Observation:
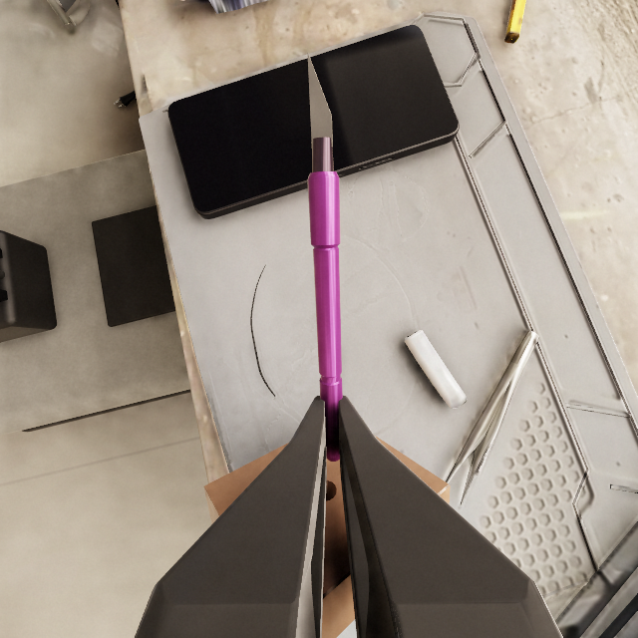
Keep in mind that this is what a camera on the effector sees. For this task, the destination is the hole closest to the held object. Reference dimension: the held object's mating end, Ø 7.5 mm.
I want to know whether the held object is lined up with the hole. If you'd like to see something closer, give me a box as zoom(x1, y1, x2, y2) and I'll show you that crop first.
zoom(250, 380, 420, 550)
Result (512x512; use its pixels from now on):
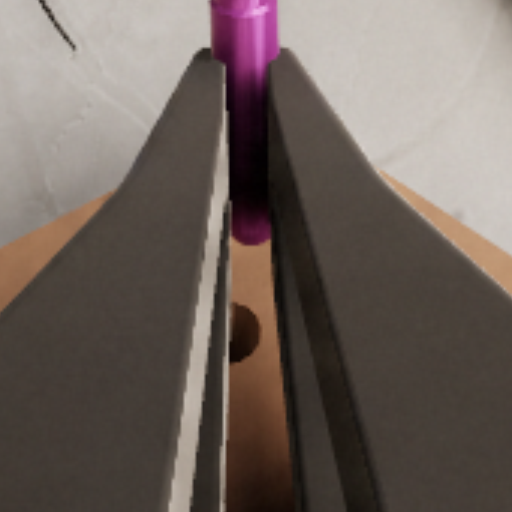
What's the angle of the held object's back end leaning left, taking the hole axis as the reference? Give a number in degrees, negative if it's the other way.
-1
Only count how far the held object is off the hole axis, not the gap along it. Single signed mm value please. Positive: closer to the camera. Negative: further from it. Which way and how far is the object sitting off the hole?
-2
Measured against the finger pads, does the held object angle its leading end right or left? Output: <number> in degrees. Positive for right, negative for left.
+1
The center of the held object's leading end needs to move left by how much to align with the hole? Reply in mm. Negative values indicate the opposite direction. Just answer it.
+5
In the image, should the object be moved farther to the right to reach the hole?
No
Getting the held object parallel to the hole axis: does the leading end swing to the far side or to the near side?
Near side
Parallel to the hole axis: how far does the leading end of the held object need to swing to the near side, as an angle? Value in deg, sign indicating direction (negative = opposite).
+2
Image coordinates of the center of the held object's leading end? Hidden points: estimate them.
(251, 230)
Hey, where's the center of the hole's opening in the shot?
(221, 332)
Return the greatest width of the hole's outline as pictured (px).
81 px
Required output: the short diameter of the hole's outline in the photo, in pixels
64 px
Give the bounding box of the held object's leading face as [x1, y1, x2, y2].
[222, 209, 281, 252]
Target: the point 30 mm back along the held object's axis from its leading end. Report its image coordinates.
(243, 11)
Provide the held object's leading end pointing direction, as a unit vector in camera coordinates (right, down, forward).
[0.04, 0.94, 0.33]
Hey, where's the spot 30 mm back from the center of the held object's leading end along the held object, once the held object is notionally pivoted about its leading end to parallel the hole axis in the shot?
(237, 7)
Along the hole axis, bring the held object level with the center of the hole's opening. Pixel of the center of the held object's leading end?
(257, 313)
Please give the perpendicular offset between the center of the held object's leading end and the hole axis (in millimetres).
5 mm
